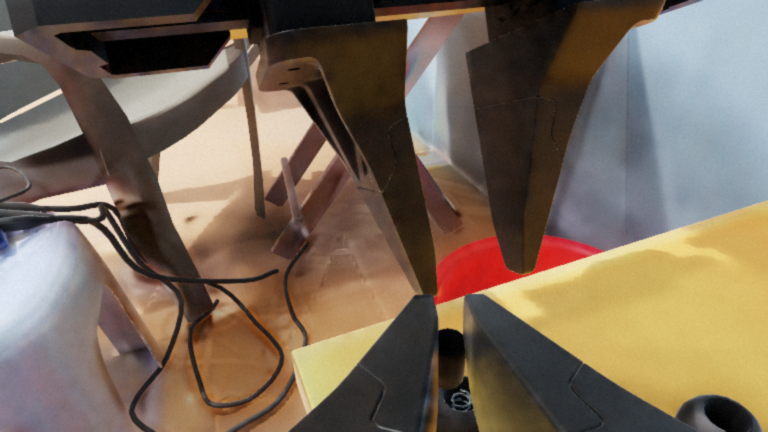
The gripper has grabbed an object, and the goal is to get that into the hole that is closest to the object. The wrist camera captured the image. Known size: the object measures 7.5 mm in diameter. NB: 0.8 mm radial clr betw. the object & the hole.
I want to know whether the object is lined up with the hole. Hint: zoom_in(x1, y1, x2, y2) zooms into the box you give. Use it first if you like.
zoom_in(380, 292, 520, 432)
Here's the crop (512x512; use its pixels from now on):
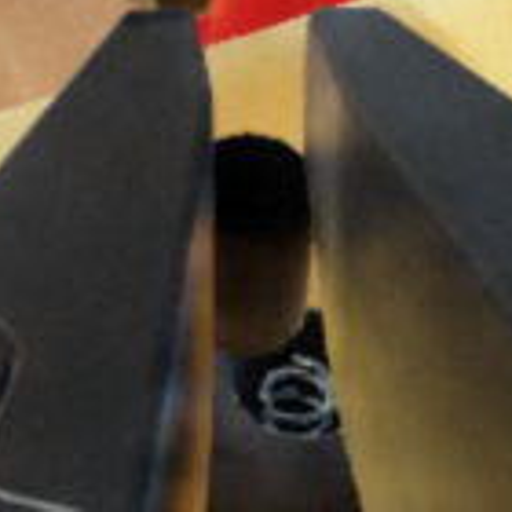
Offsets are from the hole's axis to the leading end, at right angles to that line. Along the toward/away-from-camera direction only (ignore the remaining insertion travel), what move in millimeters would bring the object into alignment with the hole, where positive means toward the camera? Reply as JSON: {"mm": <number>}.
{"mm": -1.7}
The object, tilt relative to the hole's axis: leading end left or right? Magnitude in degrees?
1 deg left
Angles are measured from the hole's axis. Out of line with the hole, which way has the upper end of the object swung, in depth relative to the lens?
Toward the lens
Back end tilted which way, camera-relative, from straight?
Toward the camera.
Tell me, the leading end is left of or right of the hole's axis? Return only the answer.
Left
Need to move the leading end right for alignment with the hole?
Yes
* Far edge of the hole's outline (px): (302, 316)
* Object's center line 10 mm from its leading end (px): (250, 209)
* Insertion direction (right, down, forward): [0.04, 0.85, 0.53]
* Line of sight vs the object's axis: 32 deg
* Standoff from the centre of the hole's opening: 7.9 mm
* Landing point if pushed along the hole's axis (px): (240, 389)
